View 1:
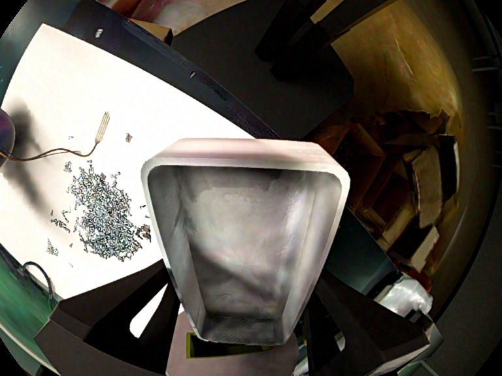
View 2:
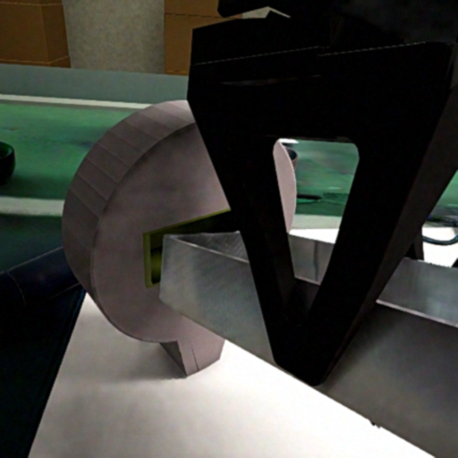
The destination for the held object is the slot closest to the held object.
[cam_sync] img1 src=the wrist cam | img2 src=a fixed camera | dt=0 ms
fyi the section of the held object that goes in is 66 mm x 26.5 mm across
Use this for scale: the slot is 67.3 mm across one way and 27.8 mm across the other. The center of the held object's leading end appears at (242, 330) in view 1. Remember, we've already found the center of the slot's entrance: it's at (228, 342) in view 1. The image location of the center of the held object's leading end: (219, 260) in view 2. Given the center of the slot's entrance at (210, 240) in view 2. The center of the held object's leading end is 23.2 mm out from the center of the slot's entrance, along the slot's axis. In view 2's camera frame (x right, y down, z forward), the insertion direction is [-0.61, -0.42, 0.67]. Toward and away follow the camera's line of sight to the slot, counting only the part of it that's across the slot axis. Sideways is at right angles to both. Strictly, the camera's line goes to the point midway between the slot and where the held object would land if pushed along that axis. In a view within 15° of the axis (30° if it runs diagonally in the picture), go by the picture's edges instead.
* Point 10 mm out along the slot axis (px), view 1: (227, 336)
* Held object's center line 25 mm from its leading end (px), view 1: (242, 317)
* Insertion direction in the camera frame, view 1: [-0.03, 0.98, 0.19]
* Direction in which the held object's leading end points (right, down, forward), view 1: [-0.03, 0.89, 0.45]
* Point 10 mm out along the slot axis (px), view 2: (222, 249)
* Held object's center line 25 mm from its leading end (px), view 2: (258, 274)
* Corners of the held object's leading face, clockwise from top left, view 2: (162, 234), (269, 229), (263, 281), (158, 298)
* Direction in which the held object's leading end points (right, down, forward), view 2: [-0.65, -0.16, 0.75]
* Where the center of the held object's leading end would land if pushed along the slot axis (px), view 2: (190, 238)
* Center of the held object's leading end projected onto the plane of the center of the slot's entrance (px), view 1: (242, 345)
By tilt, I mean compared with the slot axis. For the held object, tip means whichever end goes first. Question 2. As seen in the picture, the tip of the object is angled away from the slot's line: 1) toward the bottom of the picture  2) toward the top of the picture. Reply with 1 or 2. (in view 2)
1
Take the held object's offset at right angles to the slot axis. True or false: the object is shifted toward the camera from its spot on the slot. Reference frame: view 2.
True
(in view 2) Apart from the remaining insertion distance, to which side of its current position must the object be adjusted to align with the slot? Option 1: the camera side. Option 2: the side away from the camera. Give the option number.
2
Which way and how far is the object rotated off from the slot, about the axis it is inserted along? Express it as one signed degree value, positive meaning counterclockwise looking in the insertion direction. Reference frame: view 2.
-14°
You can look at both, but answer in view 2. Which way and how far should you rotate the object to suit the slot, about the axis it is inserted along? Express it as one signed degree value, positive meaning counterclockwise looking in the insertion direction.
+14°
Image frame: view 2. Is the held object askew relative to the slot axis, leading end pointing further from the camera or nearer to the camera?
Further
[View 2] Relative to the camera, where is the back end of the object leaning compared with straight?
Toward the camera
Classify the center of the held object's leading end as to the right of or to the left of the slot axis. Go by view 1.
Right
